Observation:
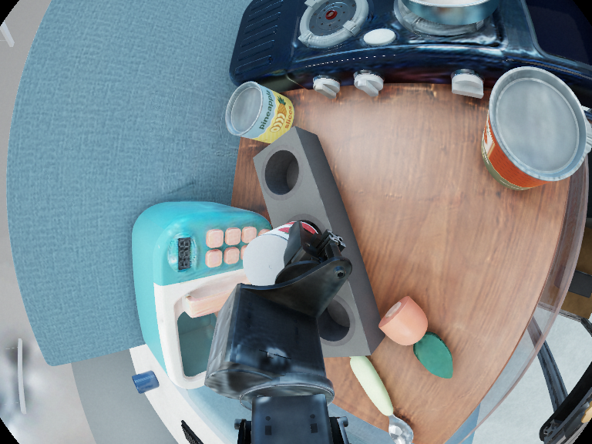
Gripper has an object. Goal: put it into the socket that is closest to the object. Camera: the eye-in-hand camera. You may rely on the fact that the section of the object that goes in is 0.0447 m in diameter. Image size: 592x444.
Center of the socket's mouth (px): (303, 244)
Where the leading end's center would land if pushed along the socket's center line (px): (305, 243)
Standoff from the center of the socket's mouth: 11 mm
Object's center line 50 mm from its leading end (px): (276, 262)
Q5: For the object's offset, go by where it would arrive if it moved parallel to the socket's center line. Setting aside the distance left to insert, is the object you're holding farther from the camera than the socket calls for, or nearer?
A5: Nearer
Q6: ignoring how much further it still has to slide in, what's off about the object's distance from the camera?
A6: it's too close
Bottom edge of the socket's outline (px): (308, 268)
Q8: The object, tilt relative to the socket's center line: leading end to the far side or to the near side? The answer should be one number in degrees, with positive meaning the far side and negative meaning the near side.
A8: 18
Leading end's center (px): (298, 245)
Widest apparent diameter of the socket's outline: 49 px
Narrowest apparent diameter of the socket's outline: 39 px
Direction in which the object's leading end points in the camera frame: [0.32, -0.16, 0.94]
